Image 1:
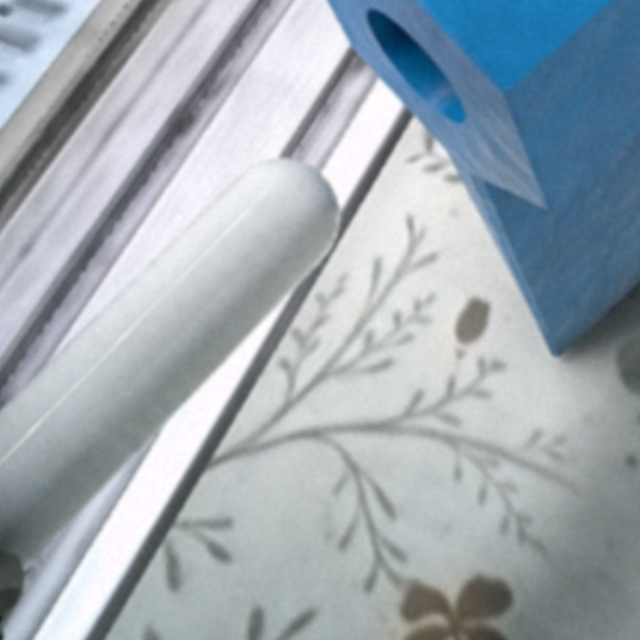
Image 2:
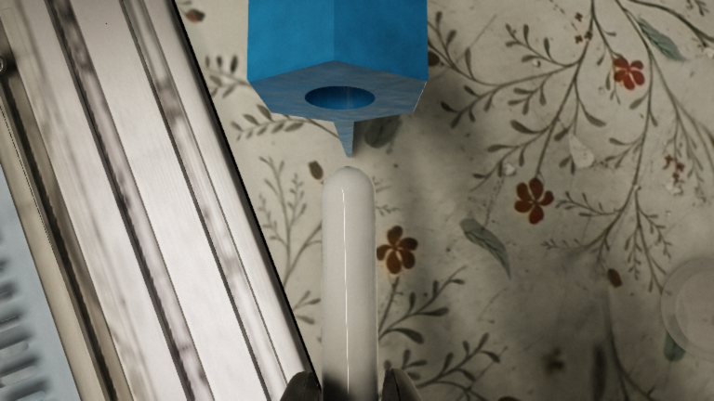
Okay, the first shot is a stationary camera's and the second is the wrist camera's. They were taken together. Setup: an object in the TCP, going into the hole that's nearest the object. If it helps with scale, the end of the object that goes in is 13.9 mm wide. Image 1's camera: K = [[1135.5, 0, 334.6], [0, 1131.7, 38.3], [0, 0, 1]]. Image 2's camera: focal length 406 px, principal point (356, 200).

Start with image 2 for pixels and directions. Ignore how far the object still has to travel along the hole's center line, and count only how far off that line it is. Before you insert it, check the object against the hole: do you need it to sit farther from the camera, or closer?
Closer
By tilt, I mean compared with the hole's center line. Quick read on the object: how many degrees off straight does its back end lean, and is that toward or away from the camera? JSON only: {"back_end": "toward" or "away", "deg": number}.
{"back_end": "away", "deg": 8}
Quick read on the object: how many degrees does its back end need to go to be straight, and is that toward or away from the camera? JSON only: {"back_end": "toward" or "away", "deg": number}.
{"back_end": "toward", "deg": 8}
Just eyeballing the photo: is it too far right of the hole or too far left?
It's too far right.
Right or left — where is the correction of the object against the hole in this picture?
Left
